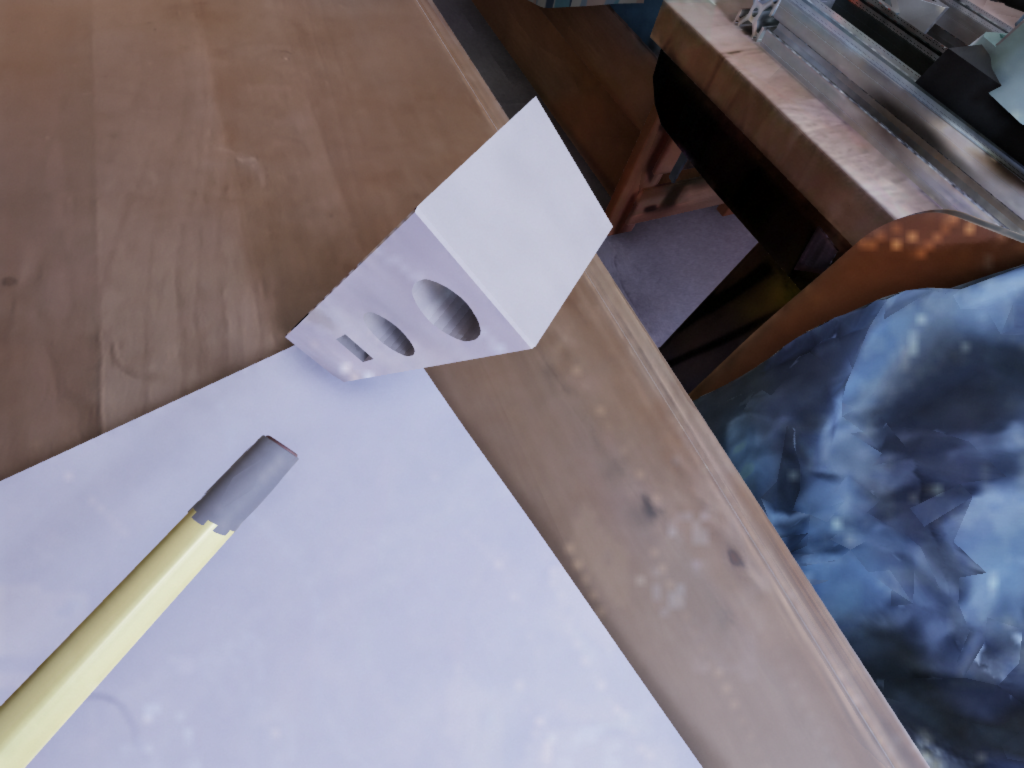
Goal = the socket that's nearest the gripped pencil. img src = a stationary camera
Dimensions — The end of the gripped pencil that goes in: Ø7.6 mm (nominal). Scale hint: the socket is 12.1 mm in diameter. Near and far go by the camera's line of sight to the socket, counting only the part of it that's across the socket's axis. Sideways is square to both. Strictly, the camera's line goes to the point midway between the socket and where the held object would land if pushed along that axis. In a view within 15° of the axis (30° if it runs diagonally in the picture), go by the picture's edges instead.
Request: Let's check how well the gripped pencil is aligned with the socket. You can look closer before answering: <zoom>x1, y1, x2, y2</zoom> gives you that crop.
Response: <zoom>140, 210, 600, 670</zoom>
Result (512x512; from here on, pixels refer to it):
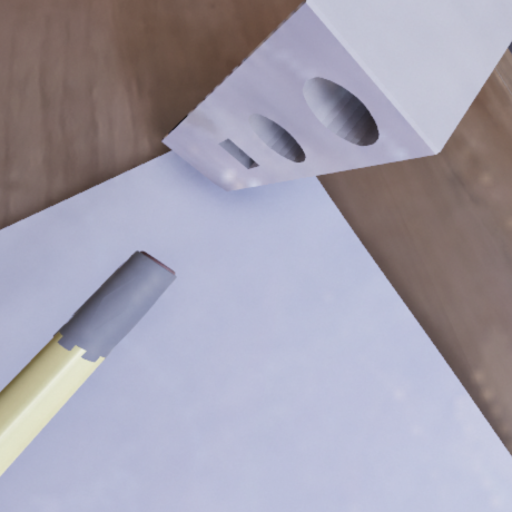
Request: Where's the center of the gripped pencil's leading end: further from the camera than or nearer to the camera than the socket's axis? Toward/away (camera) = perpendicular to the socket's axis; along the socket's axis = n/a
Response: Further
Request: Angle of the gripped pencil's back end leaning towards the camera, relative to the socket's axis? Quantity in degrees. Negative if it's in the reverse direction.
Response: 0
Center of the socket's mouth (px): (277, 139)
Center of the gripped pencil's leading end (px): (159, 261)
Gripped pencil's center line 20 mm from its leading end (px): (48, 381)
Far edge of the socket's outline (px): (269, 147)
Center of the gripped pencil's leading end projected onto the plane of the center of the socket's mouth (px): (268, 141)
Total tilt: 1°
